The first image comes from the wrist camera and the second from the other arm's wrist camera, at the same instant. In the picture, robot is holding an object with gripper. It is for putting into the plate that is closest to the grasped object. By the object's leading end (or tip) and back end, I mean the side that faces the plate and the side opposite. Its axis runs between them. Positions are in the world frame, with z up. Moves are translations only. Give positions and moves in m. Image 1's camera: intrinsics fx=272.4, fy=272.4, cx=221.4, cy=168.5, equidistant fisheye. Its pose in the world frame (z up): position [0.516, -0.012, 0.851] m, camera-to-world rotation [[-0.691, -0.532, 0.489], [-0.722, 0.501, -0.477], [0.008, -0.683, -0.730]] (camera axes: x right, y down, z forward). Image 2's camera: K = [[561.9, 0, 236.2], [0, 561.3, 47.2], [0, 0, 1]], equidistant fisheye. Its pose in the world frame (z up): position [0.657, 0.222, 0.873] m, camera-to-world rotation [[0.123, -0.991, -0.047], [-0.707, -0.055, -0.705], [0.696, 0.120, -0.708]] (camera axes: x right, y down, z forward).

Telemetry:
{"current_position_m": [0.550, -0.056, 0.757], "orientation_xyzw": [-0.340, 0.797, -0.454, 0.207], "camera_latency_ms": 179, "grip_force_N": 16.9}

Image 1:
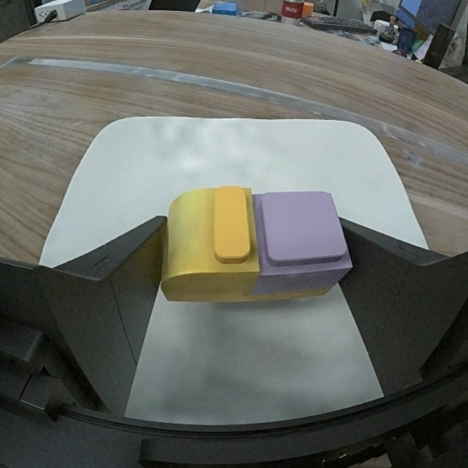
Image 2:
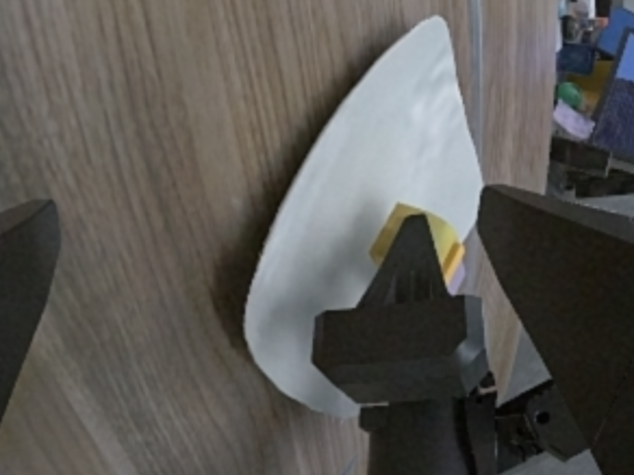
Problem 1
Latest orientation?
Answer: [-0.340, 0.797, -0.454, 0.207]
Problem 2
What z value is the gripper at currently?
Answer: 0.757 m
